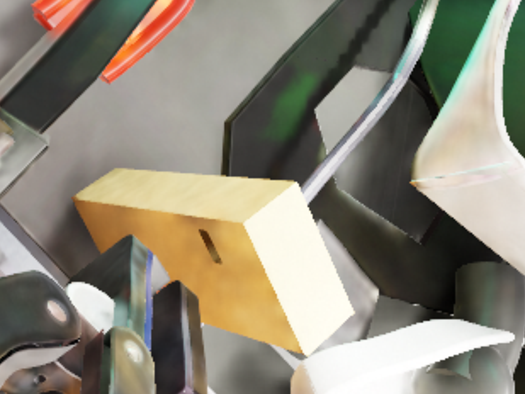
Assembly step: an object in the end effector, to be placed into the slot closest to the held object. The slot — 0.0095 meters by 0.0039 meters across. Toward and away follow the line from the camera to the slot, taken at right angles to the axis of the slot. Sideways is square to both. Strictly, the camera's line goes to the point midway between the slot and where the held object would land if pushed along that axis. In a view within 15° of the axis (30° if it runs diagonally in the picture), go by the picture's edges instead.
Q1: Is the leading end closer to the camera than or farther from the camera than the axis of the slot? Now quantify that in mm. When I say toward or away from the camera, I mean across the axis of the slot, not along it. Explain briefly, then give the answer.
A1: Leading end at [162, 266], slot at [210, 246]
Gap along the axis ≈ 9.1 mm
Pushed straight in, it lands at [190, 244]
Its miss has a component of 14.6 px farther from the camera
Scale that way ≈ 1.78 px/mm
Offset = 14.6 / 1.78 = 8.2 mm
Answer: 8.2 mm farther
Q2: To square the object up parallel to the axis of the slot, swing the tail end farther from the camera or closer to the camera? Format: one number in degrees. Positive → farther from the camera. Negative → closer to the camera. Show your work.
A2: If it were straight, the object would be seen about 68° from end-on
It's seen about 76° from end-on
Its tail end leans 76 - 68 = 8° farther from the camera, so its leading end points closer to the camera
Answer: -8
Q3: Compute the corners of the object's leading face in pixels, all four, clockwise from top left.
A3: [151, 252], [155, 253], [172, 279], [169, 278]
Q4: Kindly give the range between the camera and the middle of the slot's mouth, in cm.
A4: 21.1 cm
